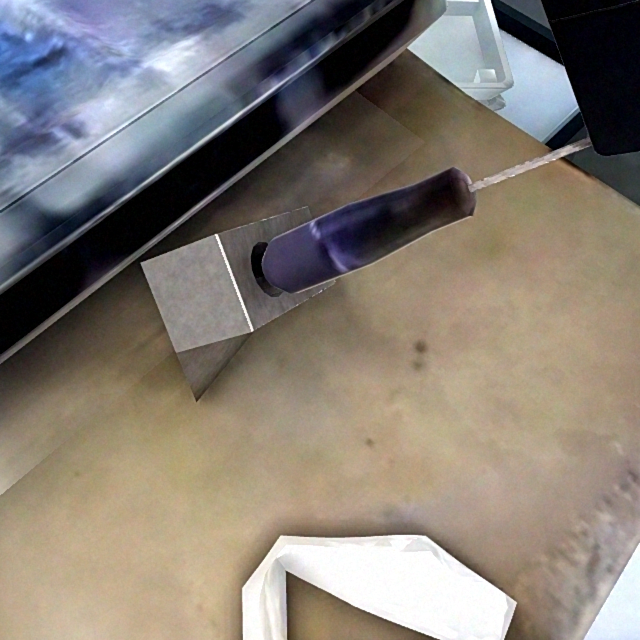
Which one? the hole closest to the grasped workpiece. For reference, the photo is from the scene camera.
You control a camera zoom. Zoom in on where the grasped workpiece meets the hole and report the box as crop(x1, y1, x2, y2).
crop(140, 90, 510, 460)
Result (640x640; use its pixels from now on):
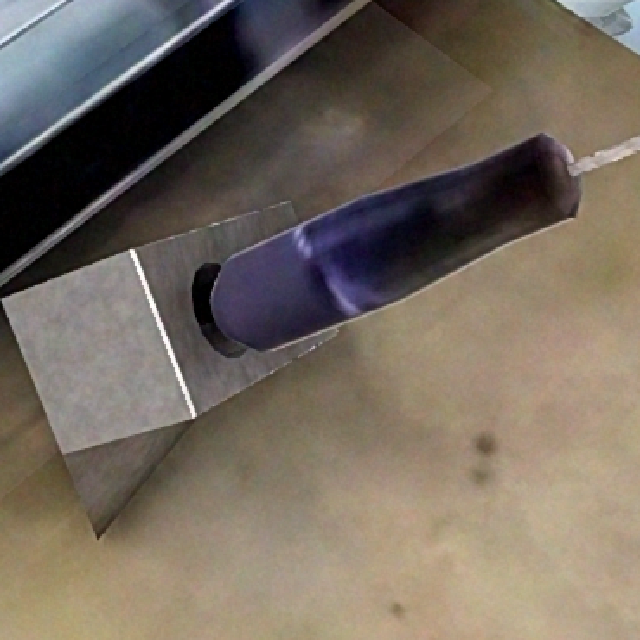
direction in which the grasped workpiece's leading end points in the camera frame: [-0.80, 0.27, 0.53]
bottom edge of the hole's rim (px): (238,358)
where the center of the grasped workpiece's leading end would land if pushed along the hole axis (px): (196,323)
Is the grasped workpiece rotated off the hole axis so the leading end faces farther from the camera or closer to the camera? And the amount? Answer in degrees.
farther, 2°
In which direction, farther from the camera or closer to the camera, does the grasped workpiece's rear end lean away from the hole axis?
closer
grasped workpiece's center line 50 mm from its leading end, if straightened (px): (529,214)
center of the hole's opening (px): (222,310)
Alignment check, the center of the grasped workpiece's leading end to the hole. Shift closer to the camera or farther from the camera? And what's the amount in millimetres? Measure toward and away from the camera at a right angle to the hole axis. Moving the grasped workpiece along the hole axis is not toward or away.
farther, 8 mm
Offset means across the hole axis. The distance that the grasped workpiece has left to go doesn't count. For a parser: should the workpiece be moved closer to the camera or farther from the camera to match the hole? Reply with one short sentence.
It should be moved farther from the camera.
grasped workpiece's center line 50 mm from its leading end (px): (517,194)
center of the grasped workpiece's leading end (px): (230,312)
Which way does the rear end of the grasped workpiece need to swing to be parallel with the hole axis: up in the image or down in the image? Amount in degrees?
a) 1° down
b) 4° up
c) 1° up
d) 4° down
d
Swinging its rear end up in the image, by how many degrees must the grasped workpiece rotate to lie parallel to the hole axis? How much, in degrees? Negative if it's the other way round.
-4
